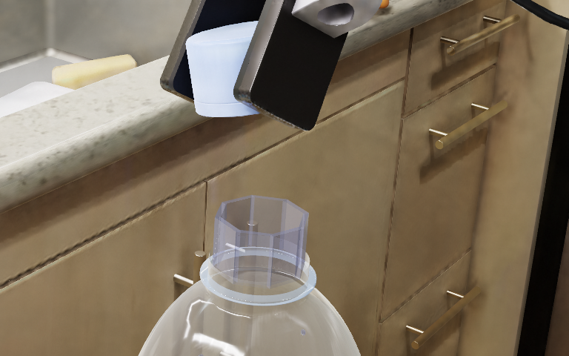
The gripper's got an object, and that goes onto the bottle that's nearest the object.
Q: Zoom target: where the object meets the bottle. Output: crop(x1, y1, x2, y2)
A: crop(100, 0, 400, 300)
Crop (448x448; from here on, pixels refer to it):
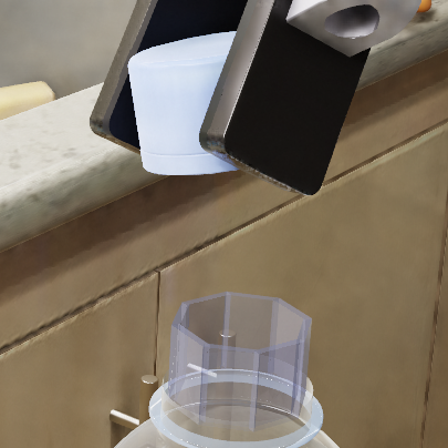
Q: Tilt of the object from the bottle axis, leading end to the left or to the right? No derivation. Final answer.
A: Right
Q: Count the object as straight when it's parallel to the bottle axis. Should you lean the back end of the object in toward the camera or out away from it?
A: toward
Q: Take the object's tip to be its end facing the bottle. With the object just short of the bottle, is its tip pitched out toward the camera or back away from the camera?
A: Out toward the camera
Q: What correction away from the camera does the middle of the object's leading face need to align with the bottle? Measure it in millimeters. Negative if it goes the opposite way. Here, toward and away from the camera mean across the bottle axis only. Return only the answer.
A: -5
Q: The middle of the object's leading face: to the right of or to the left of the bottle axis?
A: Left
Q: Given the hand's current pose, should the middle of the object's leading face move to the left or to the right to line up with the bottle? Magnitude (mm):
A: 4 mm right
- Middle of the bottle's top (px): (242, 321)
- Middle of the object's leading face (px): (231, 153)
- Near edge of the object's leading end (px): (226, 172)
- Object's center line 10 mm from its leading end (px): (222, 95)
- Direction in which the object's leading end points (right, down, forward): [0.15, 0.96, 0.25]
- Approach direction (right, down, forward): [-0.07, 0.91, 0.40]
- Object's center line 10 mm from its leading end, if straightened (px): (235, 96)
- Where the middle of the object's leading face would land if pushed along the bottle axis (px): (221, 307)
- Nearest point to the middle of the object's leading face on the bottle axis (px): (252, 165)
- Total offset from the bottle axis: 6 mm
